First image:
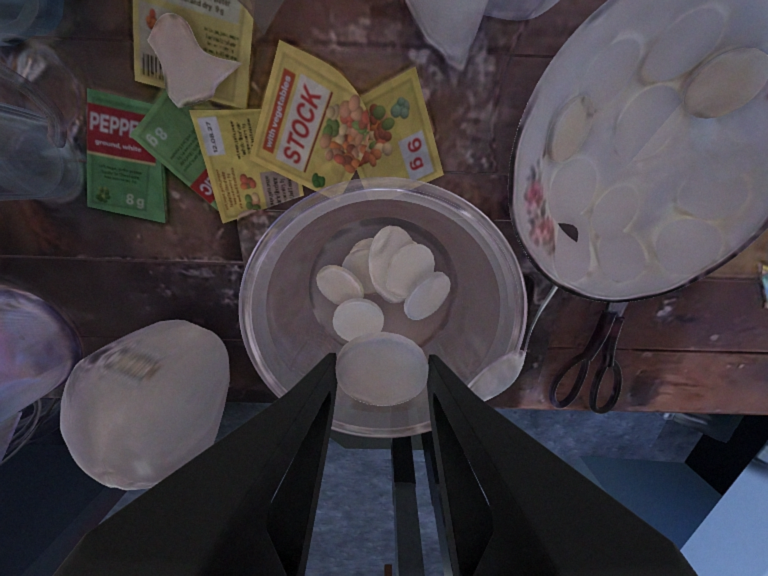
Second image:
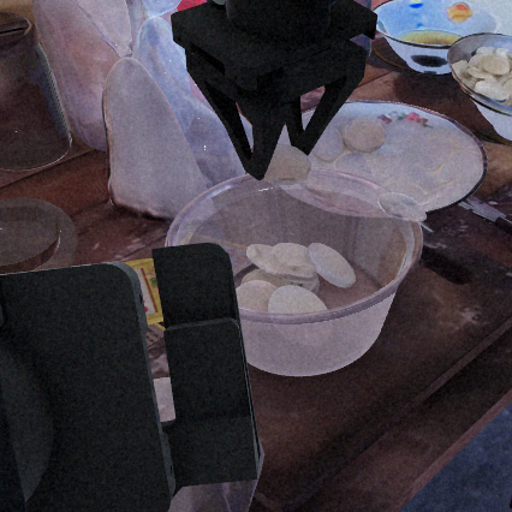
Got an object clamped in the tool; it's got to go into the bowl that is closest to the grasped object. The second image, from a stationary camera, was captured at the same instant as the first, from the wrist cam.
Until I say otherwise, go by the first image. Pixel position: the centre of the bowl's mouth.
(383, 331)
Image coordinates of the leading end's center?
(382, 366)
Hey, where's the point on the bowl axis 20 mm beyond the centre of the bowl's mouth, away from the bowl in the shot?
(383, 349)
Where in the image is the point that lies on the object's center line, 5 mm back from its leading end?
(382, 376)
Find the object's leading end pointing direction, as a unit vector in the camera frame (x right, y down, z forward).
[-0.02, -0.51, 0.86]
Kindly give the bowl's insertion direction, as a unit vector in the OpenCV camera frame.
[0.00, -0.33, 0.94]
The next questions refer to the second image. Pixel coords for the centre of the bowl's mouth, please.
(296, 233)
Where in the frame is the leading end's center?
(279, 166)
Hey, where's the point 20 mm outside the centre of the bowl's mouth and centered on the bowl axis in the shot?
(294, 209)
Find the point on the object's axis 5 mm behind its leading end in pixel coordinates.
(280, 160)
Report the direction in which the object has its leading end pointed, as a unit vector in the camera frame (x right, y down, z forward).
[-0.23, 0.62, 0.75]
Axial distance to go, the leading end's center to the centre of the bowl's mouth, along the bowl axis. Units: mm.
49.6 mm
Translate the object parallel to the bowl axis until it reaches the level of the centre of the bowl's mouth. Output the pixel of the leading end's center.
(285, 227)
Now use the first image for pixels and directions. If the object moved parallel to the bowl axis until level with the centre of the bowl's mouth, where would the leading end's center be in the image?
(382, 316)
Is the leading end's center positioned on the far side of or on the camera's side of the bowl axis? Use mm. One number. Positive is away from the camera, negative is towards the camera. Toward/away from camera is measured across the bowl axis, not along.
-10.3
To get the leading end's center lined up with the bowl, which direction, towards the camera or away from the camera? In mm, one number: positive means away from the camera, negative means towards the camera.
10.3
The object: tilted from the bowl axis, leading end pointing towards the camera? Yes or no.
Yes
